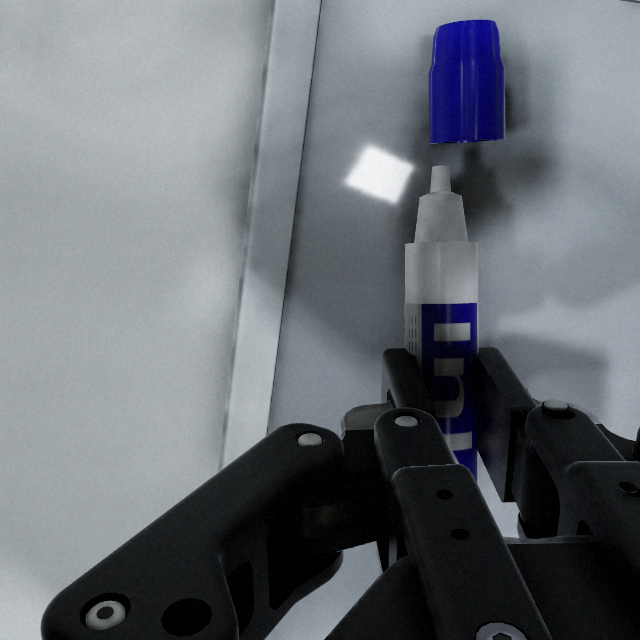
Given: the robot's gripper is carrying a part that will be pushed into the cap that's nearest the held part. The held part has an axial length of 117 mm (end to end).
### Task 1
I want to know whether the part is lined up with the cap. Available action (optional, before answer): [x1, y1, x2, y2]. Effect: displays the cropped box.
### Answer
[340, 130, 600, 390]
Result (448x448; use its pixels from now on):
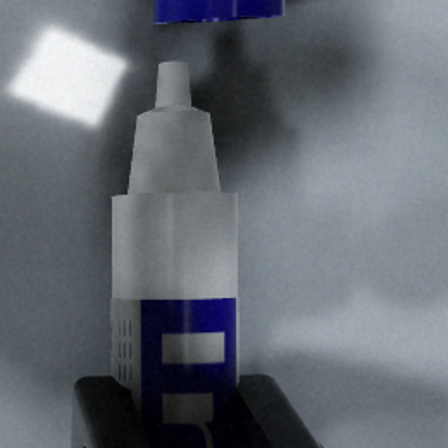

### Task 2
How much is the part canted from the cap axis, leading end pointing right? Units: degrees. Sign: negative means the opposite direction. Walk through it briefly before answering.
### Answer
Leading end at (173, 63)
50 mm back along its center line: (173, 417)
If it were straight, that would be at (178, 405)
The difference has a component of 3.2 px left
At about 6.95 px/mm, that's 3.2 / 6.95 = 0.5 mm
Its rear end leans asin(0.5 / 50) = 1° that way, so its leading end points right
So: 1

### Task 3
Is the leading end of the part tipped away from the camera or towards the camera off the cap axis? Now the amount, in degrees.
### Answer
Away, 9°
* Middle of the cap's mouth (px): (218, 19)
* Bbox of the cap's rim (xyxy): [165, 15, 272, 23]
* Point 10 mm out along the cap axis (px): (219, 90)
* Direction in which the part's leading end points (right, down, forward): [-0.01, -1.00, -0.06]
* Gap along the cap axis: 5.8 mm
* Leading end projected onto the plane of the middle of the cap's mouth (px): (172, 20)
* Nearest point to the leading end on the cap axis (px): (218, 61)
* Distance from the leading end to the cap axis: 9.0 mm
